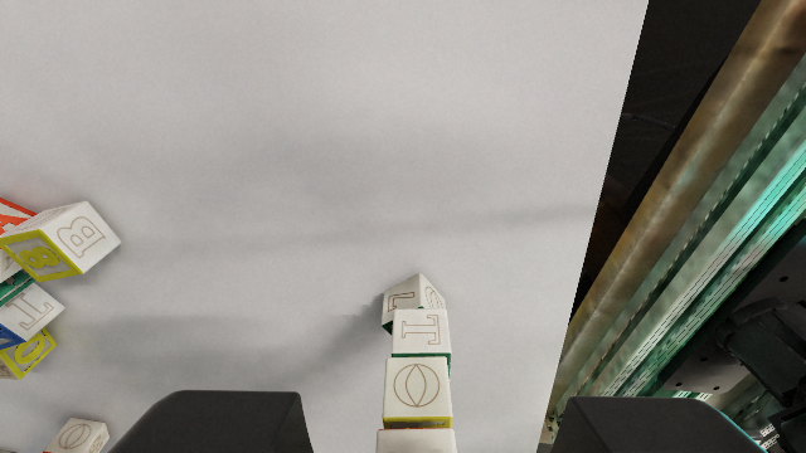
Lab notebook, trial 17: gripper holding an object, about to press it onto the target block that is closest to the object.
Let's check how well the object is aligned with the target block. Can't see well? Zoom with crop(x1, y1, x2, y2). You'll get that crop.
crop(340, 293, 500, 453)
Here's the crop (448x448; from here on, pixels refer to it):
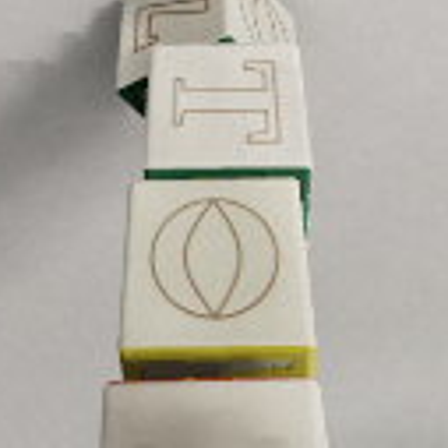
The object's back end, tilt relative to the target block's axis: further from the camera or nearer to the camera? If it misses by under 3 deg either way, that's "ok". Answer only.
Further
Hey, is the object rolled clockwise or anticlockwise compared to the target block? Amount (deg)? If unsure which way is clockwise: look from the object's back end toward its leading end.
Anticlockwise, 5 deg
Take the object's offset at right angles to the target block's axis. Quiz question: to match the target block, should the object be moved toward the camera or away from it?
Away from it
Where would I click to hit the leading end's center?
(220, 410)
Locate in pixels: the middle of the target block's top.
(218, 400)
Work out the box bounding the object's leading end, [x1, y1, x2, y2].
[101, 372, 326, 443]
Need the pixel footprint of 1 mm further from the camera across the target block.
3.2
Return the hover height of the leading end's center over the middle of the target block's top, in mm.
5.0 mm
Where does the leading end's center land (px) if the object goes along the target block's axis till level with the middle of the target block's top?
(219, 376)
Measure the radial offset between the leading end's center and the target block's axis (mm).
7.4 mm
